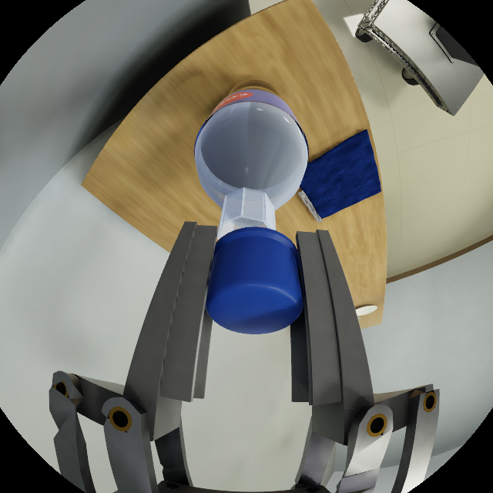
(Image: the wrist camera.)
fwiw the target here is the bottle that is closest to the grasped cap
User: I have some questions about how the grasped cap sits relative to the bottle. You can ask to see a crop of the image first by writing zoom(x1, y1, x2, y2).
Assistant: zoom(150, 150, 360, 360)
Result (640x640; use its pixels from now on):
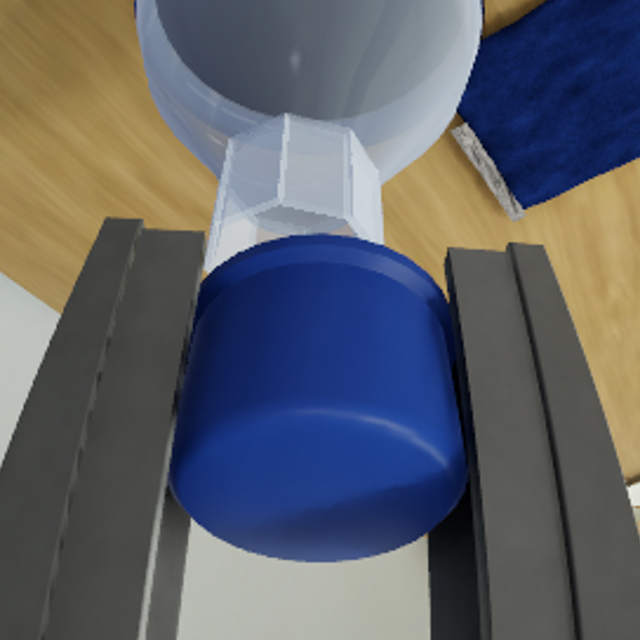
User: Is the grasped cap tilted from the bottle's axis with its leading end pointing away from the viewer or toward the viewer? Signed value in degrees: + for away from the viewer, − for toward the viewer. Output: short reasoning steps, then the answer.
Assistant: If it were straight, the grasped cap would be seen about 58° from end-on
It's seen about 46° from end-on
Its back end leans 58 - 46 = 12° toward the viewer, so its leading end points away from the viewer
Answer: 12
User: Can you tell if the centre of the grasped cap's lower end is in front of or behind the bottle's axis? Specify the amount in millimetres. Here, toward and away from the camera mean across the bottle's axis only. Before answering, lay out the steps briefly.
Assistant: Leading end at (319, 345), bottle at (291, 263)
Gap along the axis ≈ 18.9 mm
Pushed straight on, it lands at (322, 233)
Its miss has a component of 31.3 px toward the viewer
Scale that way ≈ 4.47 px/mm
Offset = 31.3 / 4.47 = 7.0 mm
Answer: 7.0 mm in front
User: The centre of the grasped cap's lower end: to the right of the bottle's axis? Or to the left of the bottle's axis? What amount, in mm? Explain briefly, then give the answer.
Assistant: Leading end at (319, 345), bottle at (291, 263)
Gap along the axis ≈ 18.9 mm
Pushed straight on, it lands at (322, 233)
Its miss has a component of 29.3 px to the right
Scale that way ≈ 6.78 px/mm
Offset = 29.3 / 6.78 = 4.3 mm
Answer: 4.3 mm right
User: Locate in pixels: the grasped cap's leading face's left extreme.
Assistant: (184, 338)
